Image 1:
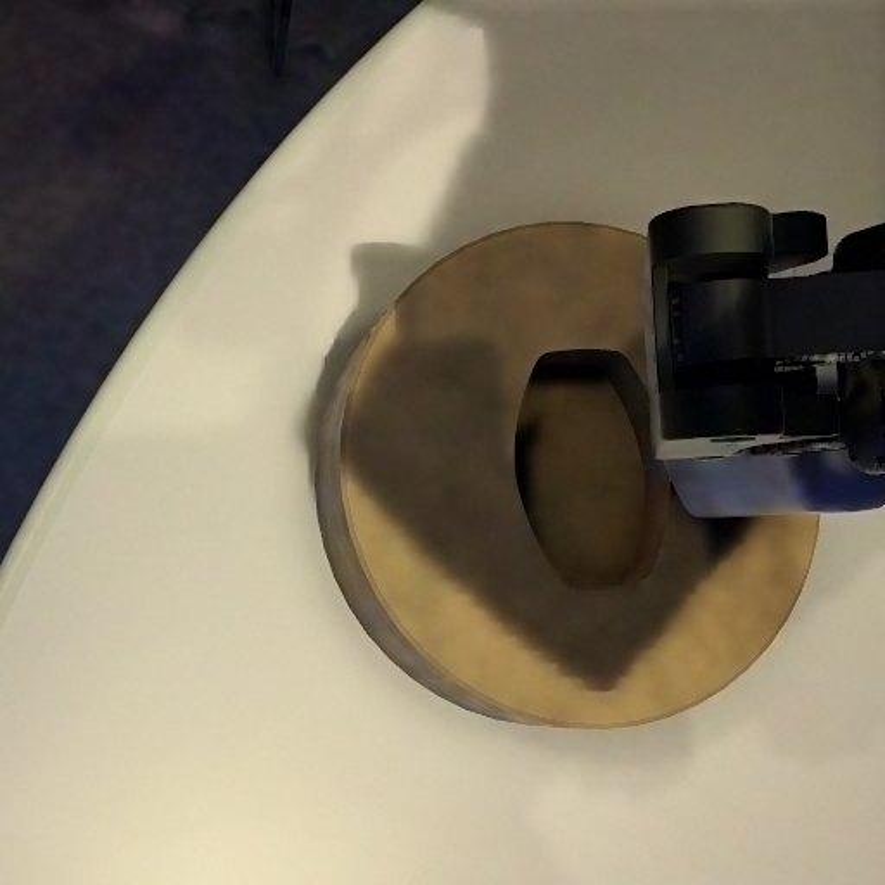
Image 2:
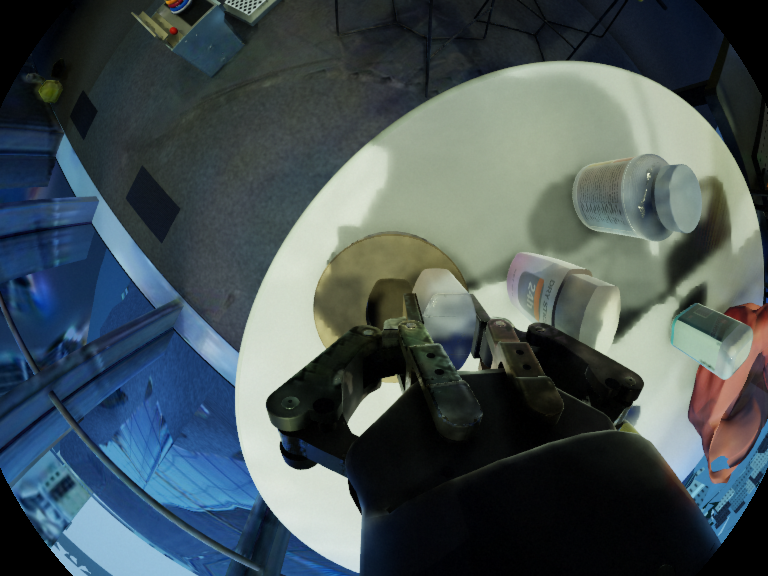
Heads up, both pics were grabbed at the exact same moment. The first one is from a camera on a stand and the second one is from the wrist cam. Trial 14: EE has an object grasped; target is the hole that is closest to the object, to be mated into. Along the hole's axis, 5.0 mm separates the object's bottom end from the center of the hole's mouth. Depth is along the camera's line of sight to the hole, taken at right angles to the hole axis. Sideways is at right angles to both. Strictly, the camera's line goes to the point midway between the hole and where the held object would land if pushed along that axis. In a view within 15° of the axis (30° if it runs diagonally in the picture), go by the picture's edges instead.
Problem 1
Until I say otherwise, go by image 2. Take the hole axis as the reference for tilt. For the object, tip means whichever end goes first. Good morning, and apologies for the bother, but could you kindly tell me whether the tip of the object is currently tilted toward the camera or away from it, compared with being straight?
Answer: Toward
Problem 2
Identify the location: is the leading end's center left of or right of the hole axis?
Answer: Right
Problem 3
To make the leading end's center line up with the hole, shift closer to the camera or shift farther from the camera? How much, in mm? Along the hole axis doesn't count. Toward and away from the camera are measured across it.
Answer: Farther, 5 mm
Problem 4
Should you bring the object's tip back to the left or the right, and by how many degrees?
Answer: The right, 2°
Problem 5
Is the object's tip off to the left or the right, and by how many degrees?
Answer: The left, 2°
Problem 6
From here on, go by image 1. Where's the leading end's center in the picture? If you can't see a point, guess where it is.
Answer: (714, 407)
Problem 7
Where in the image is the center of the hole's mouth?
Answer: (593, 466)
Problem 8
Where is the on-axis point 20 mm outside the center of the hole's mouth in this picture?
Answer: (633, 448)
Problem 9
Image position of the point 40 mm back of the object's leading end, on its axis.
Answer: (832, 384)
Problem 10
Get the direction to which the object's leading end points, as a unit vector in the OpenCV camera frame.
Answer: [-0.33, 0.08, 0.94]
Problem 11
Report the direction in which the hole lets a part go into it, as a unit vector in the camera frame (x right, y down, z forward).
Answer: [-0.26, 0.18, 0.95]
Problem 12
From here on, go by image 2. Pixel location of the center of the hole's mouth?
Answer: (391, 315)
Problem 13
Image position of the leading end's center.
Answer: (433, 303)
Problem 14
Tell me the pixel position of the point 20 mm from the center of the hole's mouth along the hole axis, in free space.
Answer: (391, 327)
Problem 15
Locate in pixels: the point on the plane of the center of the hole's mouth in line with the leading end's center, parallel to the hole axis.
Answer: (432, 300)
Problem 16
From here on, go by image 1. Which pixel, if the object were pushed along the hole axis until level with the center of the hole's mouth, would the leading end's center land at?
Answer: (704, 412)
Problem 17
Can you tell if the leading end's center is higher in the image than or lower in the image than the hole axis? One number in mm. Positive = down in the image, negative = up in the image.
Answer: -1
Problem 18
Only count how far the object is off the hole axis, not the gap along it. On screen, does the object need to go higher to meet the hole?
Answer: No
